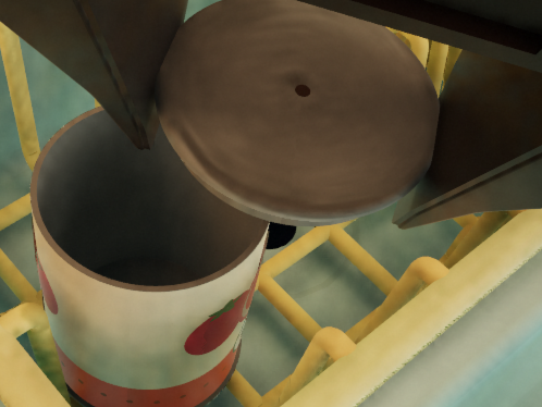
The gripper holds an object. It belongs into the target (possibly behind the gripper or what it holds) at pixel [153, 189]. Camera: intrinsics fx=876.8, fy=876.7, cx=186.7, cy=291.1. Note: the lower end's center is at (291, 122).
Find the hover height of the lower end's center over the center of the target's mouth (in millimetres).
20 mm

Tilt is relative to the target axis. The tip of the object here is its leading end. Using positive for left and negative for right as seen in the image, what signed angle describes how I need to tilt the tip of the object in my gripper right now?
-4°

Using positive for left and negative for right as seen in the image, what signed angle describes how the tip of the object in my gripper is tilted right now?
4°

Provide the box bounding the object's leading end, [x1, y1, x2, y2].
[166, 30, 412, 227]

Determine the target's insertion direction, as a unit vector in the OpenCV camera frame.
[-0.06, 0.51, 0.86]

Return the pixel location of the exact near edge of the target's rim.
(134, 286)

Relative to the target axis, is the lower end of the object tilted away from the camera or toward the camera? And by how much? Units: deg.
Away, 1°

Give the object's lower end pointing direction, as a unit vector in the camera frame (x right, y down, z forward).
[-0.12, 0.48, 0.87]

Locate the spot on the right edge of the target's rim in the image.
(267, 205)

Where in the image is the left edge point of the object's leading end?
(167, 99)

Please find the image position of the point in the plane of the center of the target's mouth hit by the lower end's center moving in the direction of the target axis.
(273, 194)

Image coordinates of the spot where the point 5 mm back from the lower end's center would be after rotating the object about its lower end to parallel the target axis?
(296, 101)

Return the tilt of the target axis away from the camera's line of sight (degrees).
38°
